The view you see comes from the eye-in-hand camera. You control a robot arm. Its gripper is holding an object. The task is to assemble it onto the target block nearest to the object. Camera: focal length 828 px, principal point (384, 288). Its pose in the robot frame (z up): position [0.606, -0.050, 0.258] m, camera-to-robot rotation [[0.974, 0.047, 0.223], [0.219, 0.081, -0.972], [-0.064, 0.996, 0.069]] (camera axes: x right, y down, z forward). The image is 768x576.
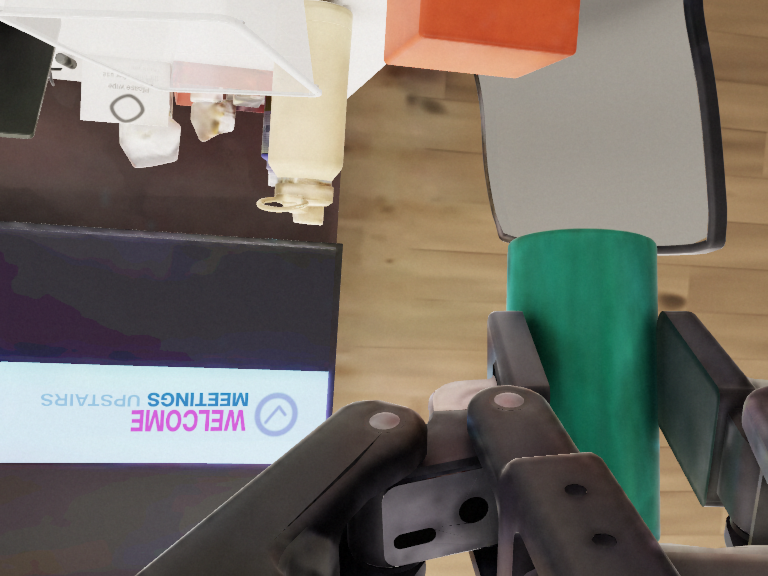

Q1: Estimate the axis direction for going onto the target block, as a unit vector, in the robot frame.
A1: [0.00, 0.00, -1.00]

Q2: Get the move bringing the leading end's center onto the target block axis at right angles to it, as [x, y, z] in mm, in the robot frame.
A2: [-28.6, 6.1, 0.0]

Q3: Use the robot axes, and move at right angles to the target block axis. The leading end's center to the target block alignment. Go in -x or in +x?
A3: -x

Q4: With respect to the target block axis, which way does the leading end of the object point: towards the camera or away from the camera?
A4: away

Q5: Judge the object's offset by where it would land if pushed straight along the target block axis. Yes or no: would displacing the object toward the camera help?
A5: Yes

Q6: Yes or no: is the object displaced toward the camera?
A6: No

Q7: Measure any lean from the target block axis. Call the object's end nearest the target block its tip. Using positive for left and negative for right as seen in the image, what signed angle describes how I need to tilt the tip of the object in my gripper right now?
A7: -3°

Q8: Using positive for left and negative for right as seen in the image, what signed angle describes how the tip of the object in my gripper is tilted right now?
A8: 3°

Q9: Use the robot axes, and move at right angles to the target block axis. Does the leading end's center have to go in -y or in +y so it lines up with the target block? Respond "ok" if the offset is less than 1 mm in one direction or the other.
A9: +y

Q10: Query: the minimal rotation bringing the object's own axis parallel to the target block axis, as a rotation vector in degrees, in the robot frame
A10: [13, 2, 0]
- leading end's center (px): (580, 243)
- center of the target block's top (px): (473, 61)
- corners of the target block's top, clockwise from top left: (381, 66), (417, 36), (577, 55), (518, 80)
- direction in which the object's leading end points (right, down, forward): [0.04, -0.99, 0.16]
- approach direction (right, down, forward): [0.06, -1.00, -0.07]
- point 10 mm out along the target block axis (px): (469, 113)
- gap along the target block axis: 33.9 mm
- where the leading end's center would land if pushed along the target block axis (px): (593, 81)
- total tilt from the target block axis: 13°
